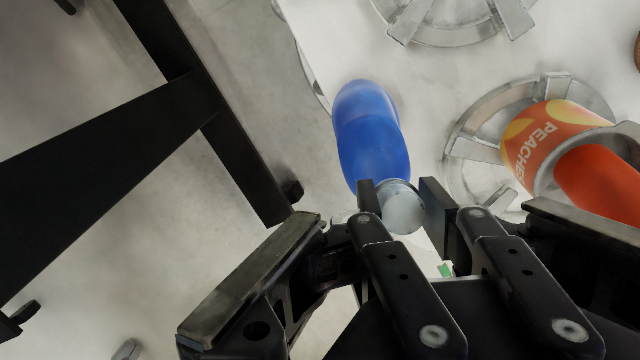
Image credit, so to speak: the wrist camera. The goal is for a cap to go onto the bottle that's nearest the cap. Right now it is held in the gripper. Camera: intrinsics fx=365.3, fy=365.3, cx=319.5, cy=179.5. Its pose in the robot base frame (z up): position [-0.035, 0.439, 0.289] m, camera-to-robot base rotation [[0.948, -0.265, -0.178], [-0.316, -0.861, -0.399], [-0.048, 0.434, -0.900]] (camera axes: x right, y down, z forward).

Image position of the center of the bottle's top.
[379, 181]
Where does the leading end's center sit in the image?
[392, 203]
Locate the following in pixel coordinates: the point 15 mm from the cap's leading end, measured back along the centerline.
[399, 209]
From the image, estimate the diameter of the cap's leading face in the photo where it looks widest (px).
53
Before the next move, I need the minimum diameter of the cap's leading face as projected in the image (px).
51
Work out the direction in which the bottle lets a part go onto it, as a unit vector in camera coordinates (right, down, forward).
[0.05, -0.43, 0.90]
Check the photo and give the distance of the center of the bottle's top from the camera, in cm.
20.2 cm
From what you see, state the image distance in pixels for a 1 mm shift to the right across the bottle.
1.9
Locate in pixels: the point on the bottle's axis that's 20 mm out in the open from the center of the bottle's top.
[383, 199]
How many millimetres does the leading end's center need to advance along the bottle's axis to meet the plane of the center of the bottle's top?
24.2 mm
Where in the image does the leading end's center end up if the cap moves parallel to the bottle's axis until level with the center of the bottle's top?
[386, 182]
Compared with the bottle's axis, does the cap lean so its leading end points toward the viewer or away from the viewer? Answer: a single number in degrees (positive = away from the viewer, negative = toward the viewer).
19
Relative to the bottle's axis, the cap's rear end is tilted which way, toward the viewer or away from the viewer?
toward
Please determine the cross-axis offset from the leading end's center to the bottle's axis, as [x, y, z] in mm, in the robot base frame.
[-3.9, 1.3, 0.0]
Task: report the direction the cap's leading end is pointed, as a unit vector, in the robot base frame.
[-0.14, -0.31, -0.94]
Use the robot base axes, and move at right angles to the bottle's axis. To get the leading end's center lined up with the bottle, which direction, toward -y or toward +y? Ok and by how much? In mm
1.3 mm +y
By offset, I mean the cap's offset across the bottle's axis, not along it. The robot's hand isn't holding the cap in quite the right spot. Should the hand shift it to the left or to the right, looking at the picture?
It should shift it to the left.
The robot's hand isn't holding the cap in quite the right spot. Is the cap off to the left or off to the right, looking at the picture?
It's off to the right.
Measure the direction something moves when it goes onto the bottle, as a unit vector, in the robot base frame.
[0.00, 0.00, -1.00]
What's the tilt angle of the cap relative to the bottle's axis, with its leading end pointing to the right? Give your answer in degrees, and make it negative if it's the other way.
-7
